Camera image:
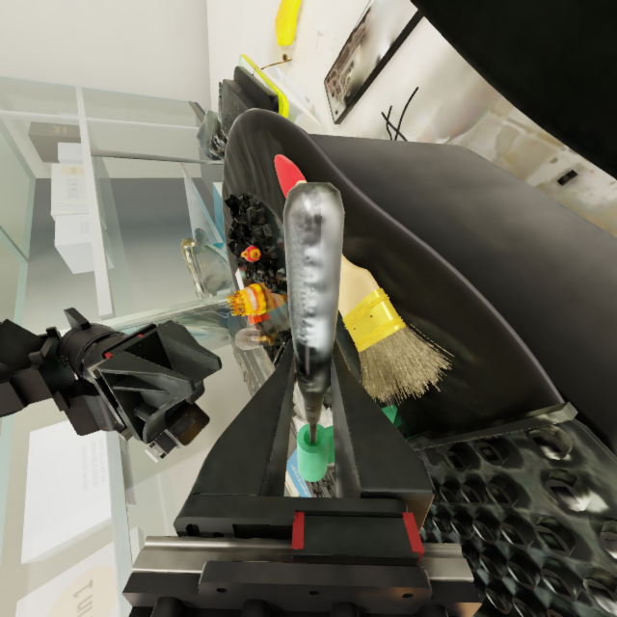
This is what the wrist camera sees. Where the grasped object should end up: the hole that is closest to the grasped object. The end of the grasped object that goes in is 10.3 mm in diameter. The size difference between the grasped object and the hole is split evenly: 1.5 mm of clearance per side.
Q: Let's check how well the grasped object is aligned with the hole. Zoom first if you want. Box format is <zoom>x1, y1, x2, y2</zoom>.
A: <zoom>290, 390, 390, 490</zoom>
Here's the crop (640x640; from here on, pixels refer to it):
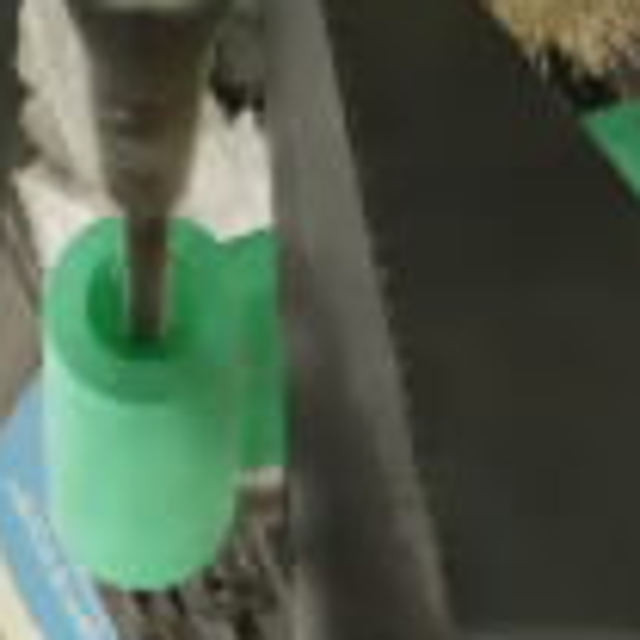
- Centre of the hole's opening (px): (145, 301)
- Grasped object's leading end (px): (145, 326)
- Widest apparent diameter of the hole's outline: 123 px
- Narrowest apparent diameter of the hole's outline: 117 px
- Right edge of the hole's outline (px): (207, 303)
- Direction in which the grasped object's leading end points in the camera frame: [0.01, 0.89, 0.46]
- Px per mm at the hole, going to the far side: 8.9
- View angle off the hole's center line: 32 deg
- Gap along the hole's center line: 2.9 mm
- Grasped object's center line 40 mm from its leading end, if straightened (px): (150, 64)
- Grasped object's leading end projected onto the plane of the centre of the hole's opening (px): (145, 342)
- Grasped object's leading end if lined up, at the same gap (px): (145, 285)
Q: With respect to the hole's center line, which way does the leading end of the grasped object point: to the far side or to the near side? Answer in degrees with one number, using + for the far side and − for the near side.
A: -3
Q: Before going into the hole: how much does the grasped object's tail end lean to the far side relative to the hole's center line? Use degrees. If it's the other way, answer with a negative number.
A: 3
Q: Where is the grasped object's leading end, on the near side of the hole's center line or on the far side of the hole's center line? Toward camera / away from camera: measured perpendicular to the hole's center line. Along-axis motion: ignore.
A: Near side
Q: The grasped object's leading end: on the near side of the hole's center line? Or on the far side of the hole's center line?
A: Near side
